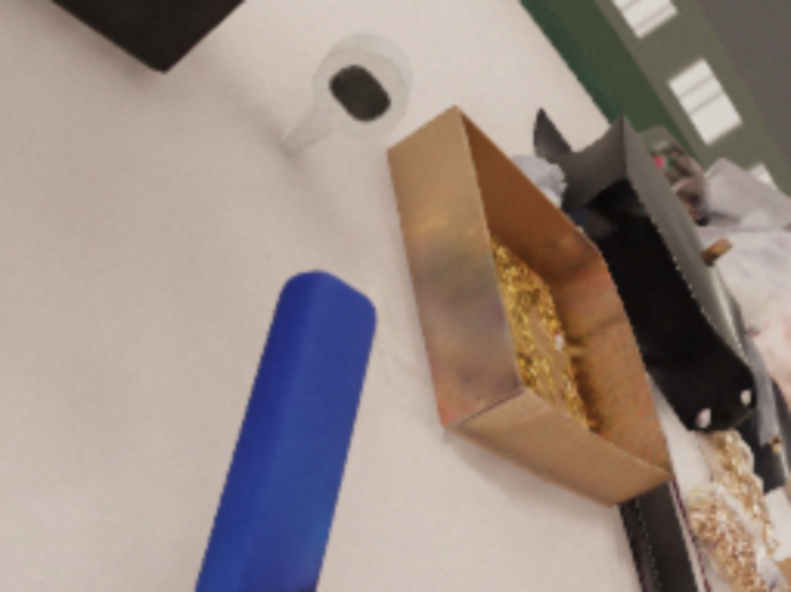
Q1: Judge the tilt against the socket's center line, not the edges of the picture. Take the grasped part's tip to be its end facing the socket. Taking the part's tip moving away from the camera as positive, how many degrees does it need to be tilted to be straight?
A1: 27°
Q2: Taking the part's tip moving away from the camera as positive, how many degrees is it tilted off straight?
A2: -27°
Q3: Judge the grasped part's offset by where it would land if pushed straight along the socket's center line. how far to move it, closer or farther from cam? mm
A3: farther, 7.2 mm
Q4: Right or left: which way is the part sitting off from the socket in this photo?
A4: right
